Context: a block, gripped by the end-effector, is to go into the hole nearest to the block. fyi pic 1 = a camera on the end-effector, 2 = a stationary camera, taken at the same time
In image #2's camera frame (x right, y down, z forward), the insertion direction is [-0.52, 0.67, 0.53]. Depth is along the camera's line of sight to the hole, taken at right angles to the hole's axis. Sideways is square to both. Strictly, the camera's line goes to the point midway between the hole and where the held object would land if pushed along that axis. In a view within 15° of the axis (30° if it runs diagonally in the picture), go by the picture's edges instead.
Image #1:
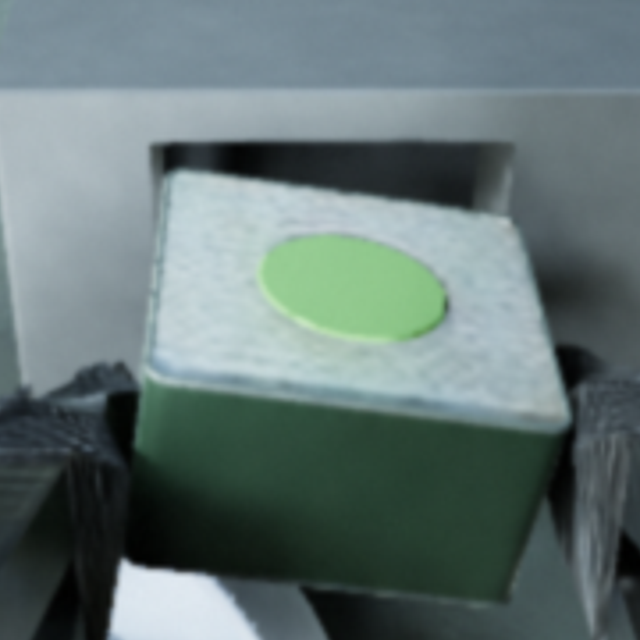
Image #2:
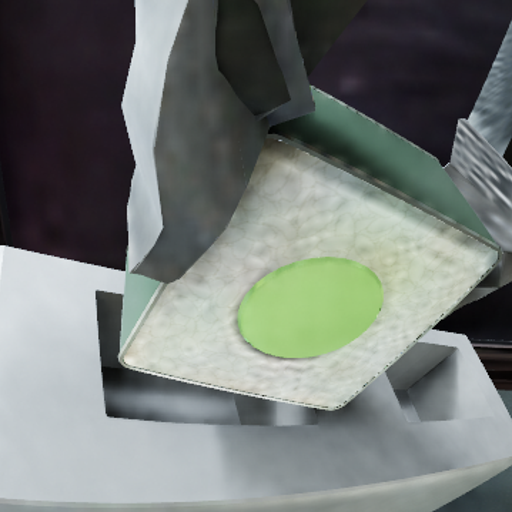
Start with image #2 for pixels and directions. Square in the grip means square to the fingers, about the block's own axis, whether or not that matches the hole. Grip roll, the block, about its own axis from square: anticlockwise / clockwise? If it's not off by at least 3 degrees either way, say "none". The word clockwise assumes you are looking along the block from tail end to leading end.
Clockwise
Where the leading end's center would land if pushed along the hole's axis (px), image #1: (322, 240)
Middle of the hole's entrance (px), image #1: (329, 237)
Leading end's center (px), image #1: (325, 278)
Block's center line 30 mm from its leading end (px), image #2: (342, 195)
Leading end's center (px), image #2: (230, 336)

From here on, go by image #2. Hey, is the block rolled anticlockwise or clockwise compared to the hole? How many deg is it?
Clockwise, 8.8 degrees

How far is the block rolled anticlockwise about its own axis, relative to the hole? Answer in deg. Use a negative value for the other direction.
-8.8
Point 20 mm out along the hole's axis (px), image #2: (273, 287)
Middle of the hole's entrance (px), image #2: (210, 362)
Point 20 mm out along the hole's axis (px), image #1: (338, 337)
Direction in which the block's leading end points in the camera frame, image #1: [0.00, -0.61, 0.79]

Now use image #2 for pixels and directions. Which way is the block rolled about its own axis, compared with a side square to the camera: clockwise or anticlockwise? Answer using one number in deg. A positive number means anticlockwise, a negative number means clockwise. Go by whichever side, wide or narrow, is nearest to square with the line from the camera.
34.1
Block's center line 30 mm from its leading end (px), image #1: (336, 446)

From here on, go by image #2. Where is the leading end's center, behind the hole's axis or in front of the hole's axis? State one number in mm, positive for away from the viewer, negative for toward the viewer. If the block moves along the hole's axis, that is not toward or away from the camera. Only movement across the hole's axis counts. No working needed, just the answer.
-0.8

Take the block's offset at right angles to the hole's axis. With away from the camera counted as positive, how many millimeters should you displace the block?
0.8 mm
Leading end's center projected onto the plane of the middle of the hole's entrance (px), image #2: (207, 363)
